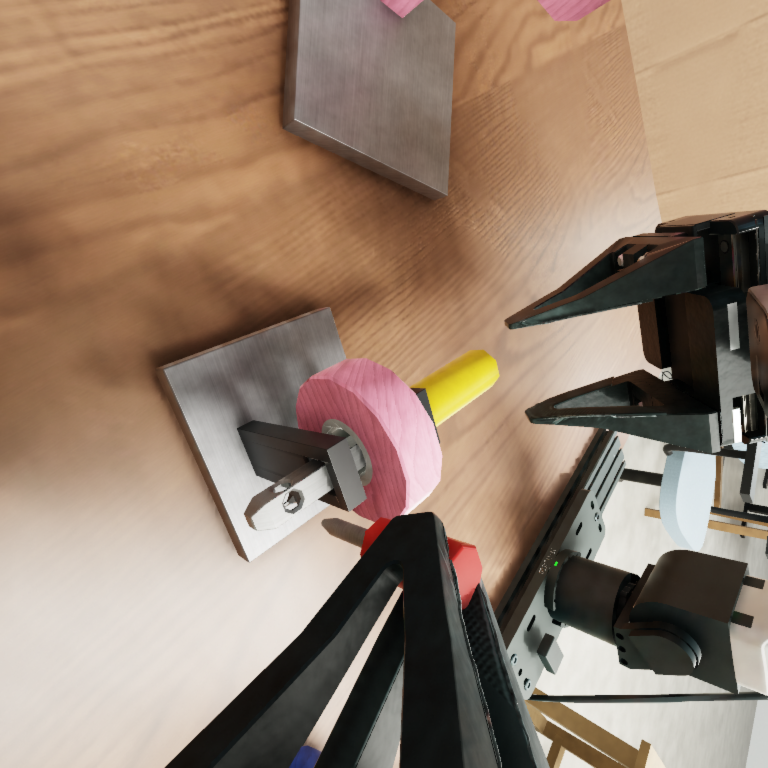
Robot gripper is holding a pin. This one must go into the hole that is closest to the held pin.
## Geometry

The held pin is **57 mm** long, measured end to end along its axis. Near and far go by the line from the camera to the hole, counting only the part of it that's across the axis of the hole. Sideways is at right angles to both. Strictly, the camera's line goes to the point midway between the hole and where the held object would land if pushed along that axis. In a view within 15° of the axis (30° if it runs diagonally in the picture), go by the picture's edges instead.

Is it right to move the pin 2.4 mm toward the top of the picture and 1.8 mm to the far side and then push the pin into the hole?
Yes. It's already straight, so go ahead.
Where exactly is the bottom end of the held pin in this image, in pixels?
[323, 522]
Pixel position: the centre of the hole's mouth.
[293, 501]
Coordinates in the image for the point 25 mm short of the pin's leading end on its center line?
[374, 542]
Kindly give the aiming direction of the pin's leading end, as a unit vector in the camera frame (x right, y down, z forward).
[-0.68, 0.00, 0.73]
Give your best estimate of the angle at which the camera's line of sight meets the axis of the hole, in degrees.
34
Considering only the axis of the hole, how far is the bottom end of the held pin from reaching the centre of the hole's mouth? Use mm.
24.3 mm
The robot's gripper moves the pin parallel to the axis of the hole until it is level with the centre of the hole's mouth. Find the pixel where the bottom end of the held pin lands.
[287, 505]
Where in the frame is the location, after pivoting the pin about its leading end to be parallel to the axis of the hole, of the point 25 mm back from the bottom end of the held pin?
[372, 544]
